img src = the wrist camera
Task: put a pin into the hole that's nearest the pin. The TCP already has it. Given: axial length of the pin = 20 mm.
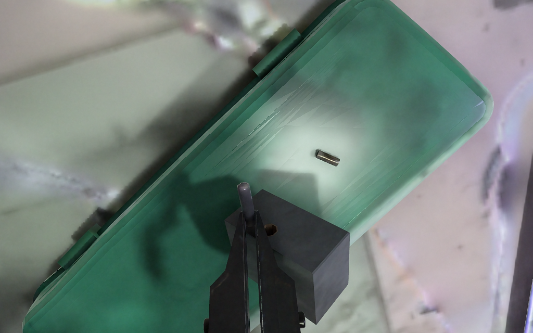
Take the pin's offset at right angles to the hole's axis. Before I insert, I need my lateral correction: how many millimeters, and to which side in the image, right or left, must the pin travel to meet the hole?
6.9 mm, right
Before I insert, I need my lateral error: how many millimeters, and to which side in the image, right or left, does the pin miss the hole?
6.9 mm, left
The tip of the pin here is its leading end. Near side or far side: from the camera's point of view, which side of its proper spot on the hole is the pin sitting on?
Far side
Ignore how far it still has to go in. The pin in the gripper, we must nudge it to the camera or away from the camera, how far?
To the camera, 1.6 mm.
